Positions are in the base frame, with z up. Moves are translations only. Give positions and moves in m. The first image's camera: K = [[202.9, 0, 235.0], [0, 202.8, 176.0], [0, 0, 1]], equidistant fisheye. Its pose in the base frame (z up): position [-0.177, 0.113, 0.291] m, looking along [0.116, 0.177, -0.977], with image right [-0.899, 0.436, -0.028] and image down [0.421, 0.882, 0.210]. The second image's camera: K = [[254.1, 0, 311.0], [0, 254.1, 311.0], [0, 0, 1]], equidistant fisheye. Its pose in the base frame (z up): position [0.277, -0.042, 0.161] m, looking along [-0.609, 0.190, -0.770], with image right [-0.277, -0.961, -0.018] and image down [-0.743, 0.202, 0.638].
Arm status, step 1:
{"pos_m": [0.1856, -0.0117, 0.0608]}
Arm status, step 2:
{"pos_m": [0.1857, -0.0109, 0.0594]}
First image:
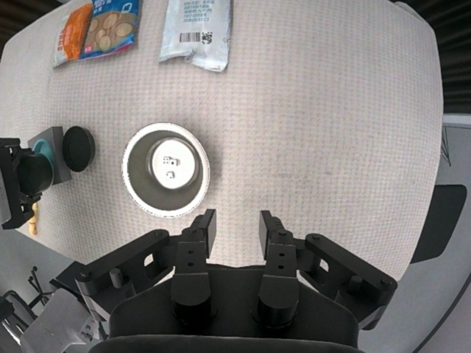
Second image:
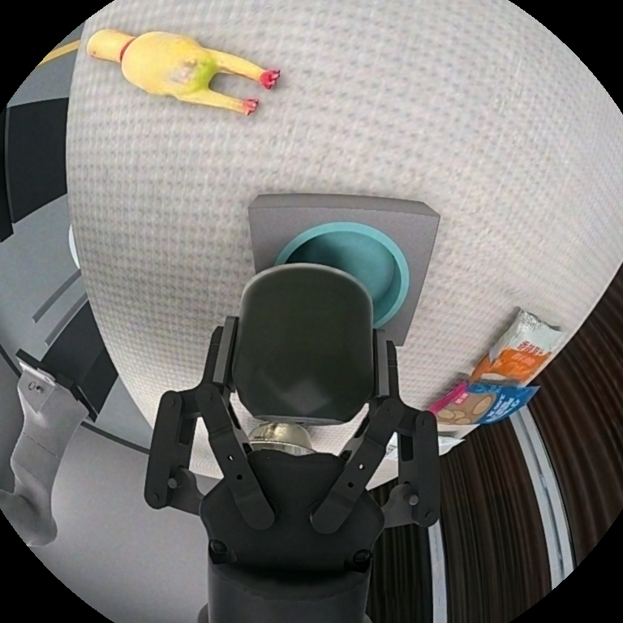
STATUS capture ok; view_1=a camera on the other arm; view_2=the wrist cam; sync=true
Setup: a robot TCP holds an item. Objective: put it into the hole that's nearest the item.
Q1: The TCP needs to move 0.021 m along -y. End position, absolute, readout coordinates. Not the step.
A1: [0.1857, -0.0319, 0.0594]
